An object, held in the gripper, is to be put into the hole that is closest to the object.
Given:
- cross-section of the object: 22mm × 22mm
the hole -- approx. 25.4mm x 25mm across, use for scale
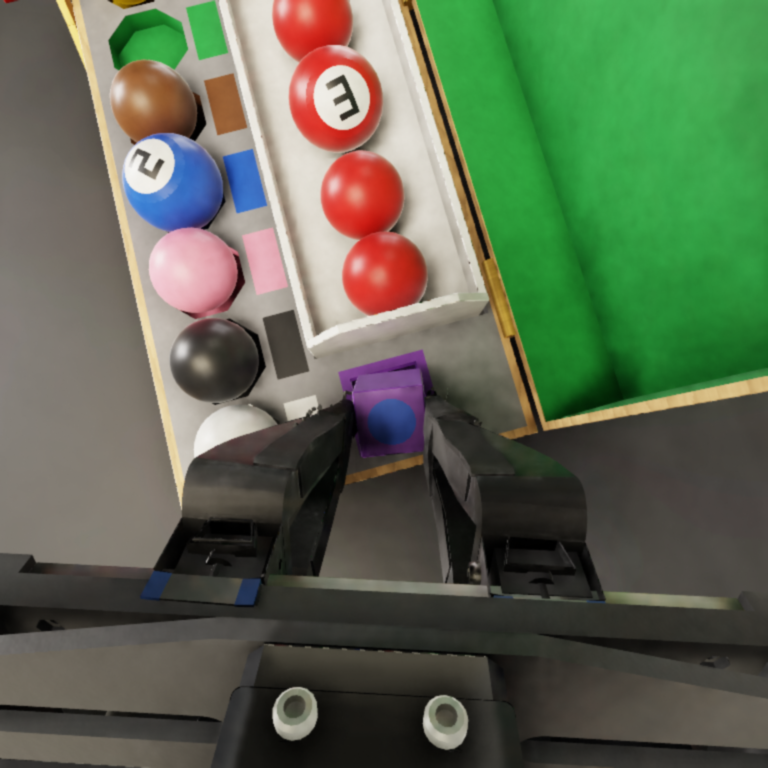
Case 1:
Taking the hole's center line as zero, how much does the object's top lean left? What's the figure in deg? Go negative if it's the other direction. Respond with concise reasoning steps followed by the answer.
Leading end at (392, 401)
20 mm back along its center line: (391, 420)
If it were straight, that would be at (393, 396)
The difference has a component of 1.6 px left
At about 3.2 px/mm, that's 1.6 / 3.2 = 0.5 mm
Its top leans asin(0.5 / 20) = 1° that way, so its leading end points right
Final answer: 1
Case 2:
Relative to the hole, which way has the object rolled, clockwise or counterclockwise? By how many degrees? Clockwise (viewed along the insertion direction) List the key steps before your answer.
Across its leading end, its midline runs from (361, 405) to (424, 398)
Matched to the hole, that would run from (362, 408) to (423, 394)
So it's rolled about 7° clockwise
Final answer: 7 degrees clockwise
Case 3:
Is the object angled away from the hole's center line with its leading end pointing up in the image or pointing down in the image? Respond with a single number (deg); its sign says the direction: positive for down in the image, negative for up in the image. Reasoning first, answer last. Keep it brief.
Leading end at (392, 401)
20 mm back along its center line: (391, 420)
If it were straight, that would be at (393, 396)
The difference has a component of 23.7 px down in the image
At about 3.19 px/mm, that's 23.7 / 3.19 = 7.4 mm
Its top leans asin(7.4 / 20) = 22° that way, so its leading end points up in the image
Final answer: -22
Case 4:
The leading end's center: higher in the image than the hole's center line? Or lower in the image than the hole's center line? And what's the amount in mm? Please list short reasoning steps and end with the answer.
Leading end at (392, 401), hole at (391, 403)
Gap along the axis ≈ 5.7 mm
Pushed straight in, it lands at (392, 403)
Its miss has a component of 0.1 px down in the image
Scale that way ≈ 2.75 px/mm
Offset = 0.1 / 2.75 = 0.0 mm
Final answer: 0.0 mm
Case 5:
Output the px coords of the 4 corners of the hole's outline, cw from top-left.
(349, 378), (417, 361), (434, 427), (366, 445)
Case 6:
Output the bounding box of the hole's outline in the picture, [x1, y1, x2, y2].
[349, 361, 434, 445]
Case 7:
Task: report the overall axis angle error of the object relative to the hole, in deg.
22
